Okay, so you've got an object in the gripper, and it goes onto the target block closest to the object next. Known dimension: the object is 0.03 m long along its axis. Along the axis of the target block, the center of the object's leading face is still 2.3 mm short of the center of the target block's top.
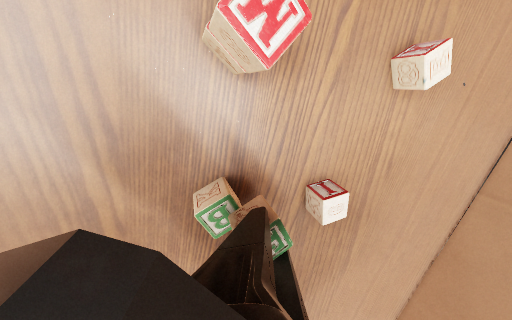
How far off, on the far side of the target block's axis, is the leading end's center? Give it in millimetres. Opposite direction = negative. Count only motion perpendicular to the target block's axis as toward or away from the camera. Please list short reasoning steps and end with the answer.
Leading end at (252, 217), target block at (222, 217)
Gap along the axis ≈ 2.3 mm
Pushed straight on, it lands at (251, 215)
Its miss has a component of 9.5 px further from the camera
Scale that way ≈ 1.02 px/mm
Offset = 9.5 / 1.02 = 9.3 mm
So: +9.3

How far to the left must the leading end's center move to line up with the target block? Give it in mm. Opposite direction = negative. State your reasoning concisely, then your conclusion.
Leading end at (252, 217), target block at (222, 217)
Gap along the axis ≈ 2.3 mm
Pushed straight on, it lands at (251, 215)
Its miss has a component of 28.2 px to the right
Scale that way ≈ 1.33 px/mm
Offset = 28.2 / 1.33 = 21.2 mm
So: +21.2

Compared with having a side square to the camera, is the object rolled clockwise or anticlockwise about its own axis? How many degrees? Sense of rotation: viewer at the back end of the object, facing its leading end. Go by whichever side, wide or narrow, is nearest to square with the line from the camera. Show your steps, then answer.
Across its leading end, its midline runs from (236, 228) to (268, 206)
Square to the camera, that would run from (235, 228) to (268, 207)
So it's rolled about 2° anticlockwise
So: anticlockwise, 2°

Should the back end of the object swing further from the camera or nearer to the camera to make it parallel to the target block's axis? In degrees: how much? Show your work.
If it were straight, the object would be seen about 43° from end-on
It's seen about 42° from end-on
Its back end leans 43 - 42 = 1° nearer to the camera, so its leading end points further from the camera
So: further, 1°
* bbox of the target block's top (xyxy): [192, 193, 248, 240]
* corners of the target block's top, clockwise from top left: (192, 215), (230, 193), (248, 219), (215, 240)
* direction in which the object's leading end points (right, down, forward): [-0.36, -0.33, 0.87]
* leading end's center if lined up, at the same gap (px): (222, 219)
